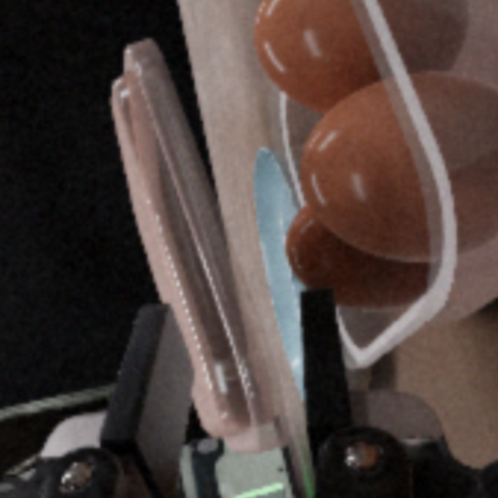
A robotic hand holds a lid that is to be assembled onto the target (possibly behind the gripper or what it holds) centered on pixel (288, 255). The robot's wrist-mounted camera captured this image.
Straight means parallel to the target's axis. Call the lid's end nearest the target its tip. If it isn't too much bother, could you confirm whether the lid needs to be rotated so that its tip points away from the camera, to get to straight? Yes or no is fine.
No
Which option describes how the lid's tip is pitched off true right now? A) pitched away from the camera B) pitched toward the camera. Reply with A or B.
A
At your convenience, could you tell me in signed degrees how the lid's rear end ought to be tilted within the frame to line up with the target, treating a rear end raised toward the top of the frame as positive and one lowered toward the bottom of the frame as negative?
+4°
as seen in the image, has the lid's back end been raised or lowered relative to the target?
it's been lowered.
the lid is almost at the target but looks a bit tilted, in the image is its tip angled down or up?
its tip is angled up.
